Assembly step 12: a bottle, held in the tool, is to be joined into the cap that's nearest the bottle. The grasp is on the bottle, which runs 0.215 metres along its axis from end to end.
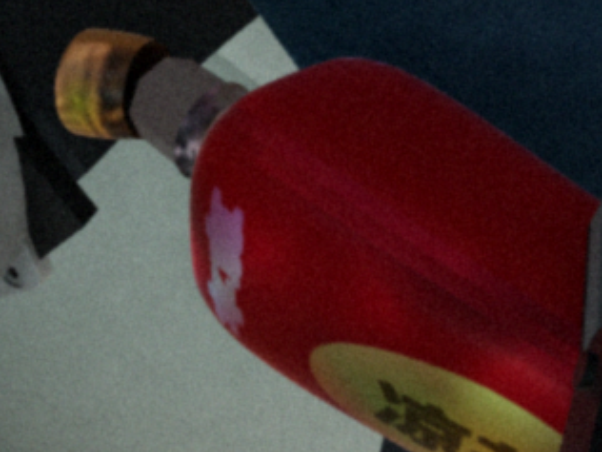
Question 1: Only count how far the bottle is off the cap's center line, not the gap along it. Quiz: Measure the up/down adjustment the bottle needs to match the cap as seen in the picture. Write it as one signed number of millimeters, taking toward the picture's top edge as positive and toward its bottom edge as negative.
+1.4 mm
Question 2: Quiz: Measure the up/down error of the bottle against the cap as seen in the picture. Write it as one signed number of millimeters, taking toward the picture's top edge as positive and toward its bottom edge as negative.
-1.4 mm
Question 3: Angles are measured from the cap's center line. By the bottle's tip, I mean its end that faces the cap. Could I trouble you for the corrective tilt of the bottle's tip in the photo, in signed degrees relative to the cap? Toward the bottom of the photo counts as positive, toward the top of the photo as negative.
+18°
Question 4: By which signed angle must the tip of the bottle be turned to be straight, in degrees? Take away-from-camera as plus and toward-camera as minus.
-17°
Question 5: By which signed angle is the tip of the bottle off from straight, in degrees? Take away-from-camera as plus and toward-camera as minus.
+17°
